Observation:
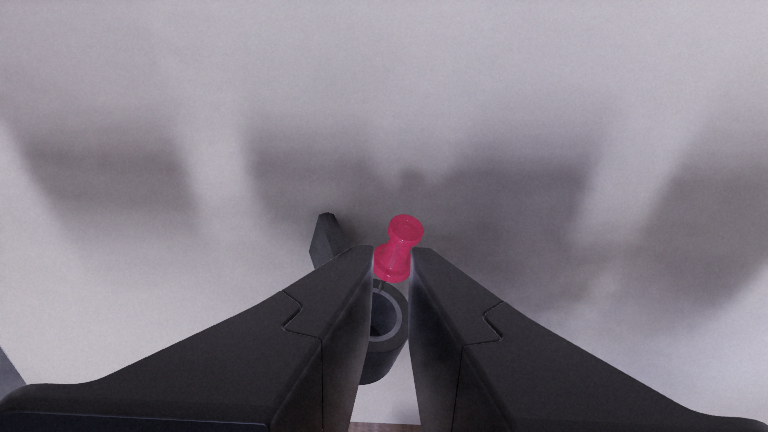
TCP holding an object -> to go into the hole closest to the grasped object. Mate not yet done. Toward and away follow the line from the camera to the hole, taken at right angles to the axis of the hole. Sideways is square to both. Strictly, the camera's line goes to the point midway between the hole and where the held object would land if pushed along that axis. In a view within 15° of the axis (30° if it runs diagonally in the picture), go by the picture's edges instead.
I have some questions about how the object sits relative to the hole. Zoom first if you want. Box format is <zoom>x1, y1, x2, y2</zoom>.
<zoom>280, 170, 480, 370</zoom>
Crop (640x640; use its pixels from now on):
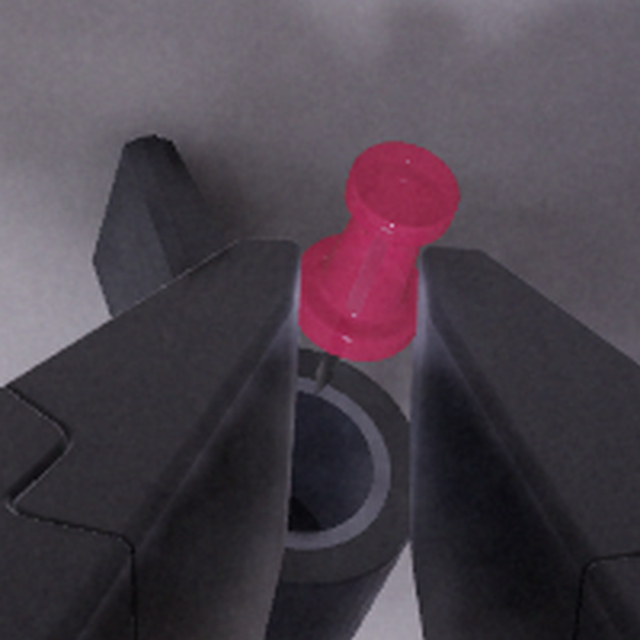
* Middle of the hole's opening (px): (294, 459)
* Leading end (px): (315, 396)
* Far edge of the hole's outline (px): (322, 398)
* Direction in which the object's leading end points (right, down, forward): [-0.24, 0.63, 0.74]
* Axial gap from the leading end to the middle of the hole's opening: 15 mm
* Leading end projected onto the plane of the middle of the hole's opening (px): (266, 504)
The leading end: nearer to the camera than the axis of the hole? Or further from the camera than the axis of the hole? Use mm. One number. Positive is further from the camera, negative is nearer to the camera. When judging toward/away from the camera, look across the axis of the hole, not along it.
-5
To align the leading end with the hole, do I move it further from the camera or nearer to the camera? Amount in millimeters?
Further, 5 mm
